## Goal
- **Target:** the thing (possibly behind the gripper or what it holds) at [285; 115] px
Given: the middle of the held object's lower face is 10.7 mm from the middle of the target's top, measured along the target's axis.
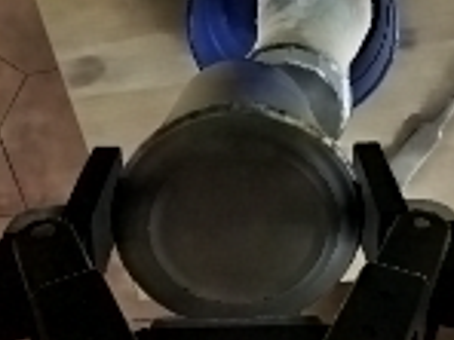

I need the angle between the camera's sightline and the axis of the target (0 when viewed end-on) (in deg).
26°
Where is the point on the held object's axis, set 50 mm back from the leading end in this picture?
(239, 201)
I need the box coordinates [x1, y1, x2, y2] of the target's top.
[226, 58, 346, 168]
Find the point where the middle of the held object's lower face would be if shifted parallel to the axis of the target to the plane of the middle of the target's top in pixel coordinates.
(247, 111)
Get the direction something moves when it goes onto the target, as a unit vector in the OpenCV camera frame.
[0.12, -0.33, 0.94]
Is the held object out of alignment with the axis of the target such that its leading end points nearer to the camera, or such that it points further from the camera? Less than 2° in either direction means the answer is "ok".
Further
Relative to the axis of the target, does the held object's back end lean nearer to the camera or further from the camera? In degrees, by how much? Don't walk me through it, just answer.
Nearer, 5°
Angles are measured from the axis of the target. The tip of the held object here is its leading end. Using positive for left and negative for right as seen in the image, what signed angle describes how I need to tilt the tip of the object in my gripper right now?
-9°
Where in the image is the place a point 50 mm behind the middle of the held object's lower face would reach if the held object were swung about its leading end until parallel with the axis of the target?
(207, 205)
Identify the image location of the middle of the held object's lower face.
(241, 124)
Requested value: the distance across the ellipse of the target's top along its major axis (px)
121 px
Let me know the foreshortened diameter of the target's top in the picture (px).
107 px
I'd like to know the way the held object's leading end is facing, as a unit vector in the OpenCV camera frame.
[-0.05, -0.30, 0.95]
